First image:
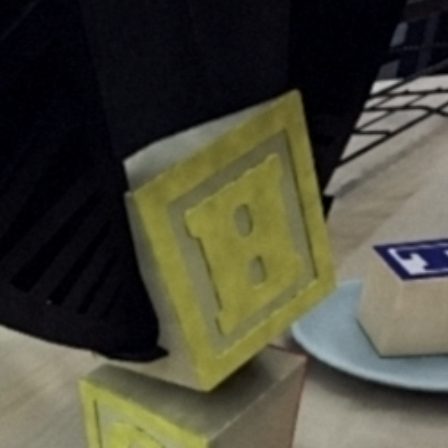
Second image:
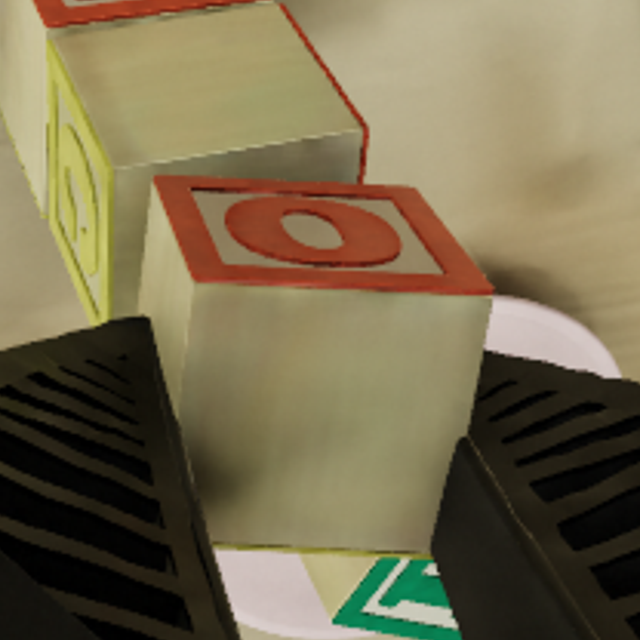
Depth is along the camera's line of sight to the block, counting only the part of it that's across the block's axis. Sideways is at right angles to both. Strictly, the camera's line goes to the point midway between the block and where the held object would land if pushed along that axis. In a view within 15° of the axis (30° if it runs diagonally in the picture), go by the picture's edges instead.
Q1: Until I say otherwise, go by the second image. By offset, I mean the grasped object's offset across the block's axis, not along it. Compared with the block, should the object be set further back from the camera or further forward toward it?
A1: Further forward
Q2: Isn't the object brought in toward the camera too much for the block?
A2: No
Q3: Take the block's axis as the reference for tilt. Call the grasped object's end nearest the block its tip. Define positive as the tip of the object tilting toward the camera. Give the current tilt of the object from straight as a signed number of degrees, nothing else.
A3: -18
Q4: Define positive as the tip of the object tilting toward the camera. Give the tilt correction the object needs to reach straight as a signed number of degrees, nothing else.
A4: 18
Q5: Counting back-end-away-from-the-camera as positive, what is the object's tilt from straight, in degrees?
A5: -18 degrees
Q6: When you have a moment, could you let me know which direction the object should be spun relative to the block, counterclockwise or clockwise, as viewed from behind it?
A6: Counterclockwise
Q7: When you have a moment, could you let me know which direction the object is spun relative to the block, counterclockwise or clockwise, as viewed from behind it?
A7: Clockwise
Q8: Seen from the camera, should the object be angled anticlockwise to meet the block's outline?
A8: Yes
